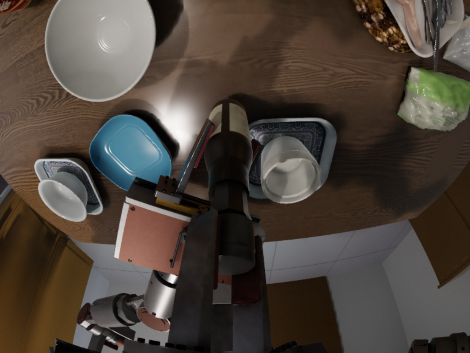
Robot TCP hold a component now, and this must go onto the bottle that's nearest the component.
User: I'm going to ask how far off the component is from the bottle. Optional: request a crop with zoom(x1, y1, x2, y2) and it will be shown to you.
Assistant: zoom(190, 190, 290, 290)
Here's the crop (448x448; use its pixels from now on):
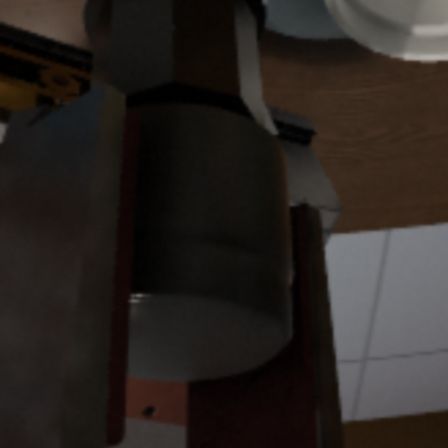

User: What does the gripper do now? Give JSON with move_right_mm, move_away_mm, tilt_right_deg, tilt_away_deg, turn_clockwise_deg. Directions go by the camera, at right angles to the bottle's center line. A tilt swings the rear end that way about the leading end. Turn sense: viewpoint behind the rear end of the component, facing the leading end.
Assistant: {"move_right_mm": 0.2, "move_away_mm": 0.3, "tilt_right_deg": 2, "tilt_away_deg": -3, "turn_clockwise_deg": 0}
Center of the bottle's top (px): (177, 139)
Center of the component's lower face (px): (176, 167)
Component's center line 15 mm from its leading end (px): (174, 262)
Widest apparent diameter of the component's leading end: 220 px
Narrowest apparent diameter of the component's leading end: 118 px
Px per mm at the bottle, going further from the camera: 4.2
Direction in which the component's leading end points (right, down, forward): [0.00, -0.70, 0.71]
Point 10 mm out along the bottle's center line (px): (178, 196)
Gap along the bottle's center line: 5 mm
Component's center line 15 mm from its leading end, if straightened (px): (178, 259)
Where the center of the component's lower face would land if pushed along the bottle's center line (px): (175, 138)
